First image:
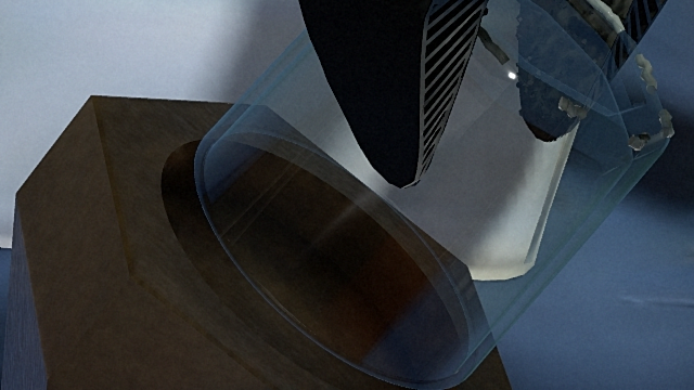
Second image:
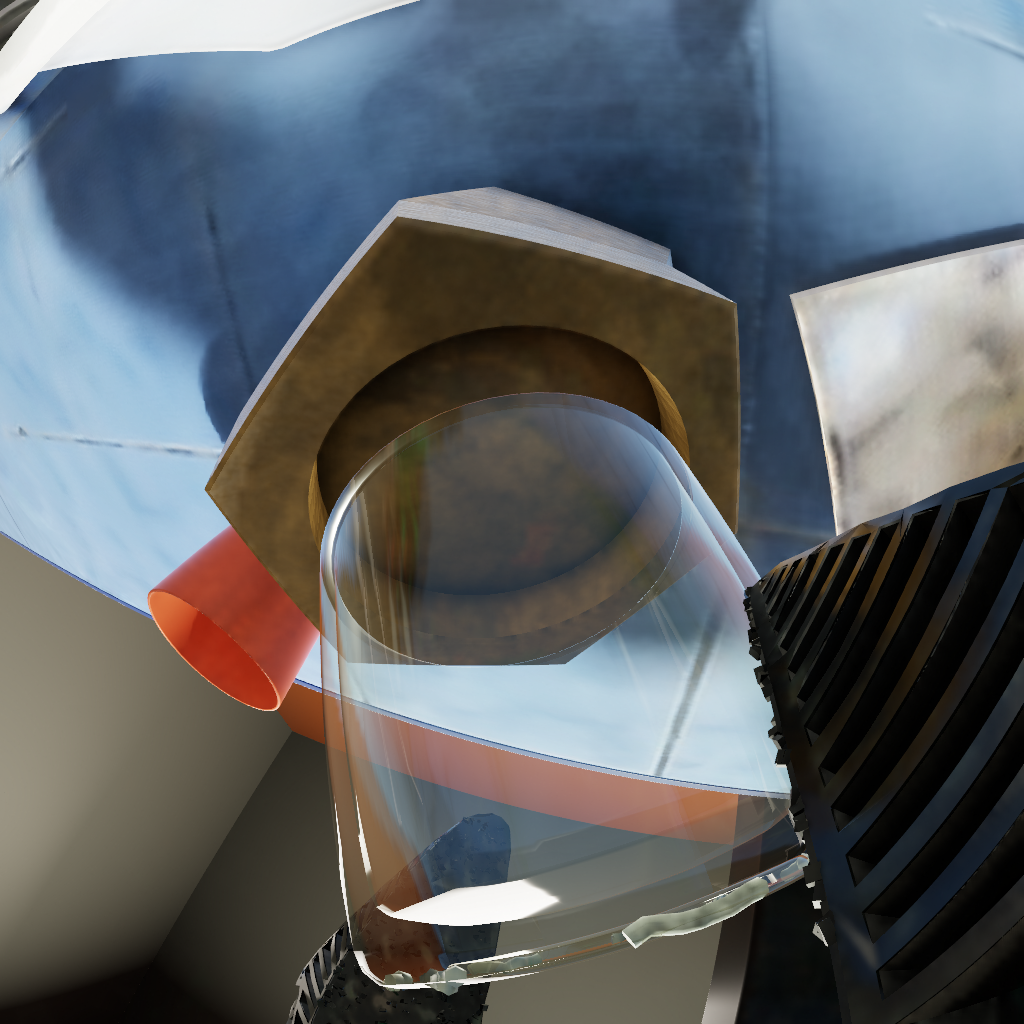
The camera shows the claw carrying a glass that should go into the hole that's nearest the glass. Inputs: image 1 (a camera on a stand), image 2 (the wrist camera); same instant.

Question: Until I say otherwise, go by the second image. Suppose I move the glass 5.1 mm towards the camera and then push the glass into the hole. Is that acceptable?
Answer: Yes. It's already straight, so go ahead.
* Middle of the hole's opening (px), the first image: (315, 270)
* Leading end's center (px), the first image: (338, 254)
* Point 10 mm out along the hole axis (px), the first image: (343, 237)
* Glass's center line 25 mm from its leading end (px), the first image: (412, 173)
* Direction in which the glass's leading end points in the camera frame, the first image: [-0.60, 0.67, 0.43]
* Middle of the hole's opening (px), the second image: (509, 516)
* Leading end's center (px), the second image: (516, 565)
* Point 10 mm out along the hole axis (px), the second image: (519, 550)
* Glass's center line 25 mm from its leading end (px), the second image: (550, 673)
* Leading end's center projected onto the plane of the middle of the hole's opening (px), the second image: (508, 535)
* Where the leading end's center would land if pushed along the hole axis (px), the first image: (314, 282)
